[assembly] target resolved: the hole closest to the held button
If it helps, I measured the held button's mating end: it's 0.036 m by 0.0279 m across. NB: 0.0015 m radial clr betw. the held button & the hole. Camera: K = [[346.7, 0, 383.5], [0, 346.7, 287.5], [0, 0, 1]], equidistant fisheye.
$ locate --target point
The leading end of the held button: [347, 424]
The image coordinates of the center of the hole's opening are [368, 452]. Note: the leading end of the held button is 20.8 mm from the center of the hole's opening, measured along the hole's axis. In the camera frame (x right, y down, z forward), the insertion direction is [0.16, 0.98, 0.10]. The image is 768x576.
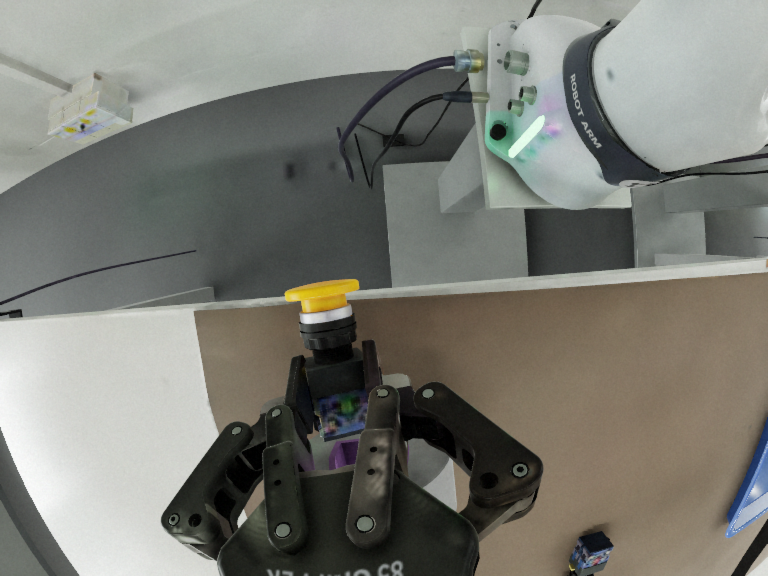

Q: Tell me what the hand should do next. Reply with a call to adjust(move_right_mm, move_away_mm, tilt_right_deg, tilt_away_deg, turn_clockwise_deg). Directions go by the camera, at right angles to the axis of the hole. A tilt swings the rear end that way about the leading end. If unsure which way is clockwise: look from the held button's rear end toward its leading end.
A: adjust(8.0, -0.2, -1, -1, 16)
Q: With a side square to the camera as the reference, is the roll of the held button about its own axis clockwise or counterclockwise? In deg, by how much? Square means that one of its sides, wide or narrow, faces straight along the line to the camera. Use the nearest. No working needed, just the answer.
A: counterclockwise, 7°
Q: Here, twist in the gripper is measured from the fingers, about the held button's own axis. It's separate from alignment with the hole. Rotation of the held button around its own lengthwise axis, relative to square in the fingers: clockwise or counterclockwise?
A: counterclockwise
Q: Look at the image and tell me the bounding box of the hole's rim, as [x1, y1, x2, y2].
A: [332, 434, 405, 472]
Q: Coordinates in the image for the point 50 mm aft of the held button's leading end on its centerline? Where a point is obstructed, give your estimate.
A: [330, 337]
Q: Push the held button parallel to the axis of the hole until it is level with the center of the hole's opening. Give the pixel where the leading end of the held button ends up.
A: [354, 455]
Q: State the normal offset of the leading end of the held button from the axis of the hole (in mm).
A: 8.0 mm
